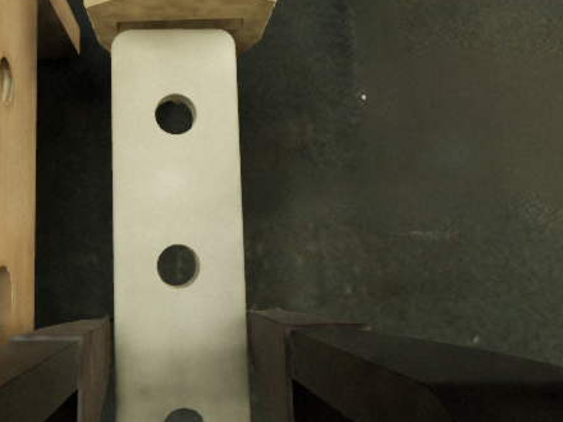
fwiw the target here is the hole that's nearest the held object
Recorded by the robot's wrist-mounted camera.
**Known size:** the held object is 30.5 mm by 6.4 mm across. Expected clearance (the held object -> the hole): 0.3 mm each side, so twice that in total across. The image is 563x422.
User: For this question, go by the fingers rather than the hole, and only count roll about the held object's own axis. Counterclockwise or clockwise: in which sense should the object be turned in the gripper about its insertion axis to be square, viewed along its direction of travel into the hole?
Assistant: Counterclockwise
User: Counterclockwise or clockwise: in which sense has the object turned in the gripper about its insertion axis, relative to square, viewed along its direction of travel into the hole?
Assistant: Clockwise
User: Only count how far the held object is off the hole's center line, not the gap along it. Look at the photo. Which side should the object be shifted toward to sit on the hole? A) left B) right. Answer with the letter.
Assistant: B
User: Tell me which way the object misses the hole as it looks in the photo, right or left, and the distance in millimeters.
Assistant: Left, 1.6 millimeters
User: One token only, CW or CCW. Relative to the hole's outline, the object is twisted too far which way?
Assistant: CW
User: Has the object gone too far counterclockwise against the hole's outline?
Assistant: No
